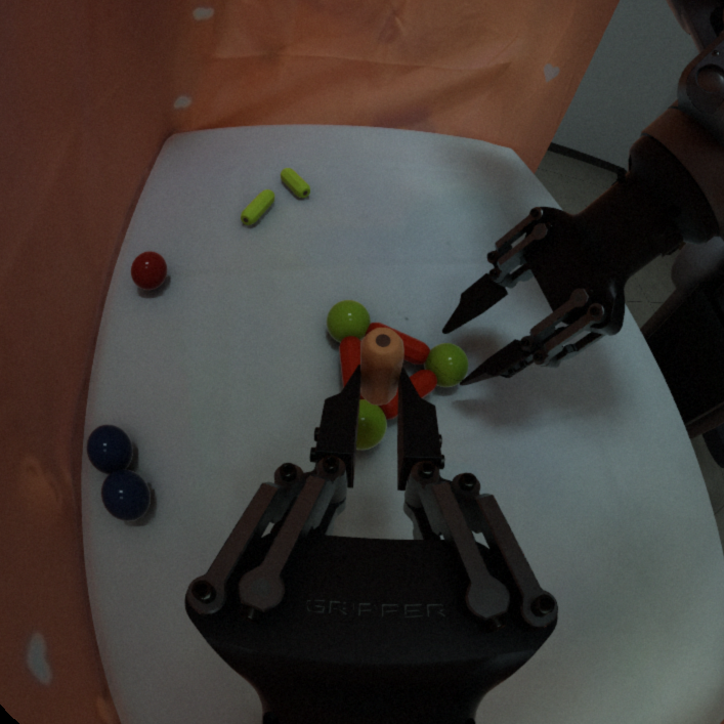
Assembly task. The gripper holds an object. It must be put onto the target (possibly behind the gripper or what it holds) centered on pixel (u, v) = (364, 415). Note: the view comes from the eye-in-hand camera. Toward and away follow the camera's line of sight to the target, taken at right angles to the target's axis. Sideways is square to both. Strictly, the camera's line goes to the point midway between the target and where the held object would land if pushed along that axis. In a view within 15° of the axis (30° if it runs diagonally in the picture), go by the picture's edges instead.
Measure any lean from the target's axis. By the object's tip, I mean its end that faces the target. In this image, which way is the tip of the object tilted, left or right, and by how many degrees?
Right, 8 degrees
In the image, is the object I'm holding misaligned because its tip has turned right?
Yes
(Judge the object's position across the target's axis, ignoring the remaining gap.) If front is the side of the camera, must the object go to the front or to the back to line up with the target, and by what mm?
To the back, 3 mm.
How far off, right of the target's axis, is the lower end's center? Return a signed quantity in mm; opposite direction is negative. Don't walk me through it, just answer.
5
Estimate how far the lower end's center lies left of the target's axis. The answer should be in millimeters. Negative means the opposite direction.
-5
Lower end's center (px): (376, 412)
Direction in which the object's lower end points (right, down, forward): [-0.05, 0.53, 0.84]
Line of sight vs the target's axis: 22°
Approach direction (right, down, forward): [-0.19, 0.52, 0.83]
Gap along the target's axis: 20 mm
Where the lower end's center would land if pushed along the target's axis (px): (370, 423)
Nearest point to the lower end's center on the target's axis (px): (370, 404)
